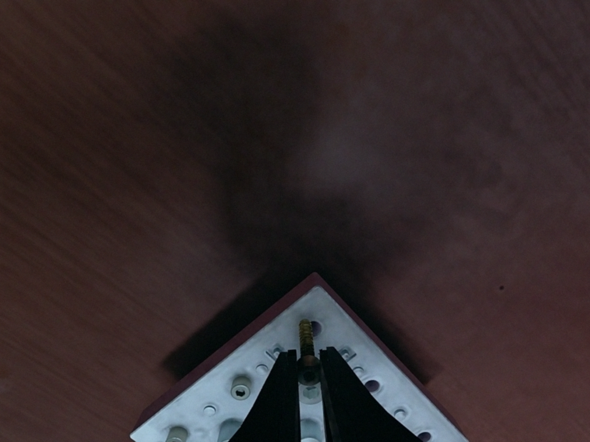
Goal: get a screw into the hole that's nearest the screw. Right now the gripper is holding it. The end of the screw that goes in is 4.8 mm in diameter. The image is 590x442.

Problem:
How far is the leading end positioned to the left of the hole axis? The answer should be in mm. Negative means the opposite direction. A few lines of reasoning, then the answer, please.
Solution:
Leading end at (304, 322), hole at (313, 328)
Gap along the axis ≈ 1.9 mm
Pushed straight in, it lands at (304, 319)
Its miss has a component of 7.3 px to the left
Scale that way ≈ 2.52 px/mm
Offset = 7.3 / 2.52 = 2.9 mm
So: 2.9
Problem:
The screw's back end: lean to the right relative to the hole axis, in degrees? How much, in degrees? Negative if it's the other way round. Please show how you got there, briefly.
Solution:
Leading end at (304, 322)
20 mm back along its center line: (308, 364)
If it were straight, that would be at (309, 360)
The difference has a component of 1.2 px to the left
At about 3.12 px/mm, that's 1.2 / 3.12 = 0.4 mm
Its back end leans asin(0.4 / 20) = 1° that way, so its leading end points to the right
So: -1
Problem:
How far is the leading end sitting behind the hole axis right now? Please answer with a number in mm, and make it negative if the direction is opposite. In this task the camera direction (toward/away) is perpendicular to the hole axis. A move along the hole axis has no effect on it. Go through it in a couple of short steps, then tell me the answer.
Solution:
Leading end at (304, 322), hole at (313, 328)
Gap along the axis ≈ 1.9 mm
Pushed straight in, it lands at (304, 319)
Its miss has a component of 10.4 px toward the viewer
Scale that way ≈ 2.18 px/mm
Offset = 10.4 / 2.18 = 4.8 mm
So: -4.8
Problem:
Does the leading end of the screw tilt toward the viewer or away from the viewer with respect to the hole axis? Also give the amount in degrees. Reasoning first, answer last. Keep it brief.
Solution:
Leading end at (304, 322)
20 mm back along its center line: (308, 364)
If it were straight, that would be at (309, 360)
The difference has a component of 3.5 px away from the viewer
At about 2.58 px/mm, that's 3.5 / 2.58 = 1.4 mm
Its back end leans asin(1.4 / 20) = 4° that way, so its leading end points toward the viewer
So: 4 degrees toward
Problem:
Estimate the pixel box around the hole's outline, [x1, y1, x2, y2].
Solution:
[304, 321, 321, 335]
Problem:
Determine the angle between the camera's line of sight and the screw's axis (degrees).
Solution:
39
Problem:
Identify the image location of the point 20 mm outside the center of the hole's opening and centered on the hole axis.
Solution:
(318, 367)
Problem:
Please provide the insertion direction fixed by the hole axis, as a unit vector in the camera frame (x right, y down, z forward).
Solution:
[-0.03, -0.27, 0.96]
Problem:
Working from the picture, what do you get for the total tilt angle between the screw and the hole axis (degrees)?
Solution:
4
